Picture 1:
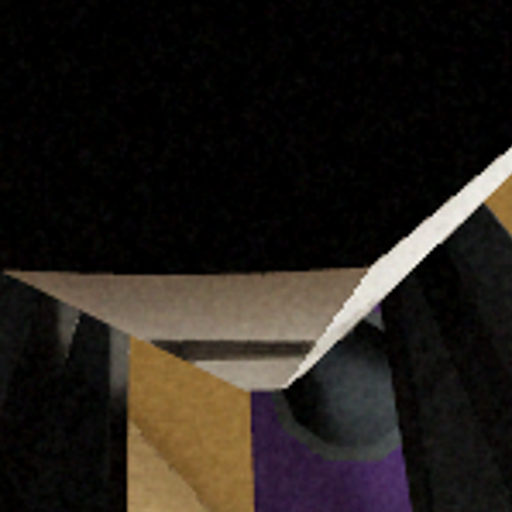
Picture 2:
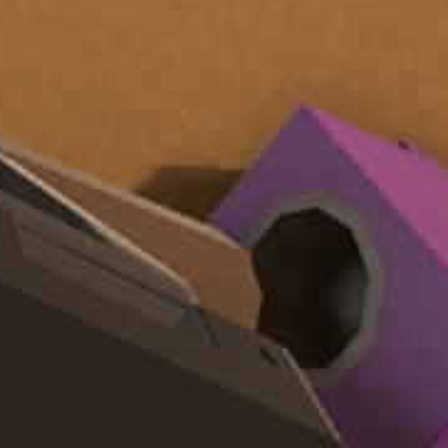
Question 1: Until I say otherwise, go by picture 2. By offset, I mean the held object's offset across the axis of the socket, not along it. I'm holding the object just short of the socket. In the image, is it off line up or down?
down
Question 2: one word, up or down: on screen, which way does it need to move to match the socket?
up
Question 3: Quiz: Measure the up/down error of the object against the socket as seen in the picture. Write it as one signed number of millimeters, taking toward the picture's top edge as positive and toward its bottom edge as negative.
-12.0 mm
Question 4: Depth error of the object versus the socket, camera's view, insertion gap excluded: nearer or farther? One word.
farther
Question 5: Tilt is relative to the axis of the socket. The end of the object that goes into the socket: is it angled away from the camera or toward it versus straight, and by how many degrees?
Away from the camera, 8°
